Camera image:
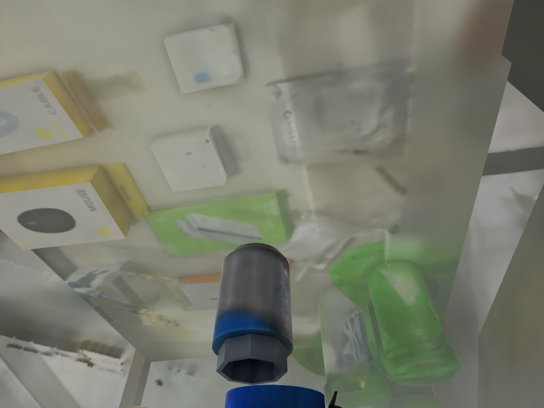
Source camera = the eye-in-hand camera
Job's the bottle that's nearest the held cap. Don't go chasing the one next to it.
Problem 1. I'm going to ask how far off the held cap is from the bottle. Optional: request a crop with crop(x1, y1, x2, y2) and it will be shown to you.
crop(130, 168, 370, 408)
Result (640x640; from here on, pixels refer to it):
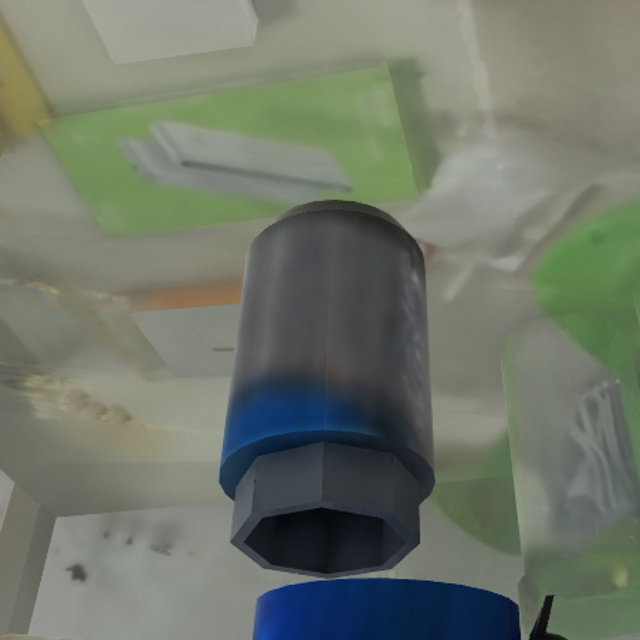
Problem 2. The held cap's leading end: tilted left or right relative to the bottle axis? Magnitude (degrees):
1° right
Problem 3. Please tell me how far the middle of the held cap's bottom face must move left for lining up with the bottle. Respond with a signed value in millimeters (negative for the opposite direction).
6.6
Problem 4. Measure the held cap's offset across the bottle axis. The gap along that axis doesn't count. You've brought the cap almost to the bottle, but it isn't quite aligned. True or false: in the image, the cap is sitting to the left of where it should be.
False
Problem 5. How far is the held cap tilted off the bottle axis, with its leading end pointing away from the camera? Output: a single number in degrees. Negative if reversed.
-7
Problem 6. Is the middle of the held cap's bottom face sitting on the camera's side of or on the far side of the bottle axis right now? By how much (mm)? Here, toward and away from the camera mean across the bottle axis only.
6.3 mm to the camera's side
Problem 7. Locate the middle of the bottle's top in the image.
(324, 543)
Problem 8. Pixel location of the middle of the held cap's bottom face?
(387, 609)
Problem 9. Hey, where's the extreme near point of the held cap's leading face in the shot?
(391, 578)
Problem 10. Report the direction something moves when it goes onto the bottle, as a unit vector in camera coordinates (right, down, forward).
[0.00, -0.68, 0.73]
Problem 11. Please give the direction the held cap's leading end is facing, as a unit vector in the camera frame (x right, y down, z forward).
[0.02, -0.77, 0.64]
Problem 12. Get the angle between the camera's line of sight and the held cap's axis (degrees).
79
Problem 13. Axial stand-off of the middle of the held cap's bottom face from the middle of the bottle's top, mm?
8.7 mm
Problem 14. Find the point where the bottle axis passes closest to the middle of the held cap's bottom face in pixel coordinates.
(321, 630)
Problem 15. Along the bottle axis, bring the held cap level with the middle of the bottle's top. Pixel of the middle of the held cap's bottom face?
(386, 520)
